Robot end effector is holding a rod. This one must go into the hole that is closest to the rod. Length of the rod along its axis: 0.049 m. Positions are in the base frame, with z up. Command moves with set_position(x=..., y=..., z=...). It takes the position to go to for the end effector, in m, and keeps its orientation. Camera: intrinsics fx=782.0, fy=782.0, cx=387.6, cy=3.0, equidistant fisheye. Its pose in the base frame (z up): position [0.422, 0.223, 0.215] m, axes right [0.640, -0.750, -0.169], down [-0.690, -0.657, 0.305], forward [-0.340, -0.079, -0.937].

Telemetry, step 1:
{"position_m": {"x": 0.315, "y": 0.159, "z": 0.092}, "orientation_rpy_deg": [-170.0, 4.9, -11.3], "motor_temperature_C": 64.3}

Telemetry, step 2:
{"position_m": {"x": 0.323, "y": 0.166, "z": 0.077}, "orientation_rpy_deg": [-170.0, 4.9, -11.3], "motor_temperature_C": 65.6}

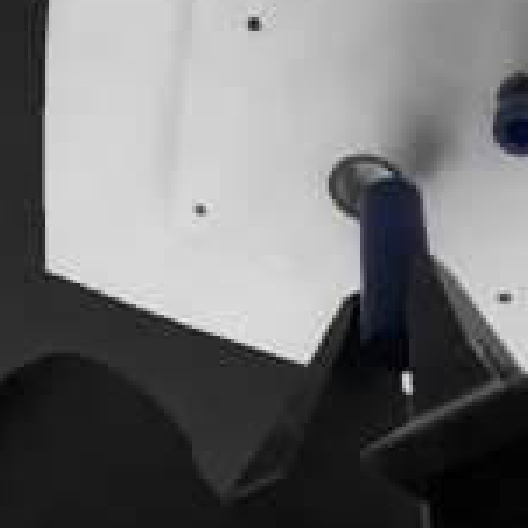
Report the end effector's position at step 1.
{"x": 0.315, "y": 0.159, "z": 0.092}

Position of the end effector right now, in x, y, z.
{"x": 0.323, "y": 0.166, "z": 0.077}

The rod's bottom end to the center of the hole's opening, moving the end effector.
set_position(x=0.315, y=0.170, z=0.068)

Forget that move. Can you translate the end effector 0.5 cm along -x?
set_position(x=0.318, y=0.166, z=0.077)
